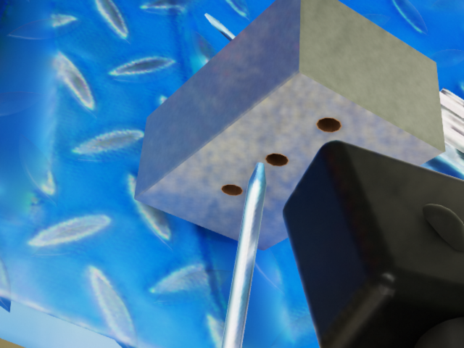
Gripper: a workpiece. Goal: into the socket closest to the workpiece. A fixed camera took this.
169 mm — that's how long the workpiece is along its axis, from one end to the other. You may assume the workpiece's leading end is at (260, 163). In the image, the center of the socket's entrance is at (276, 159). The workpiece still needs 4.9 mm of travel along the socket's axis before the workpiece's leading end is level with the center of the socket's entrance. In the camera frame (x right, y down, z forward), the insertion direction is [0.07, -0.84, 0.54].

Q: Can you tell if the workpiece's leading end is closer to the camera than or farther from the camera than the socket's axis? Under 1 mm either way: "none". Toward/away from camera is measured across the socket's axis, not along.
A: closer

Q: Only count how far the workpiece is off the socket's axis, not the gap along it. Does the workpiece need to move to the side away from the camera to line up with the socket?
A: Yes

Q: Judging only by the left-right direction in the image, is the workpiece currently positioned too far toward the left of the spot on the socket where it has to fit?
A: Yes

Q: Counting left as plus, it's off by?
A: 5.1 mm

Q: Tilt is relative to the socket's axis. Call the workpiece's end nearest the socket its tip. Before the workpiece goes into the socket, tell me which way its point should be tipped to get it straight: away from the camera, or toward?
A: Away

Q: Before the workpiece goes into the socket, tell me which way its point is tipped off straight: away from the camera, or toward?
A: Toward

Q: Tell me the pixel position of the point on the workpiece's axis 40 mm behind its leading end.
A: (240, 291)

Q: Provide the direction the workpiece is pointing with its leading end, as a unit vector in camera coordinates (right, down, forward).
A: [0.16, -0.94, 0.29]

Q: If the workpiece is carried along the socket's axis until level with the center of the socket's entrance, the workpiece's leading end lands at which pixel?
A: (261, 150)
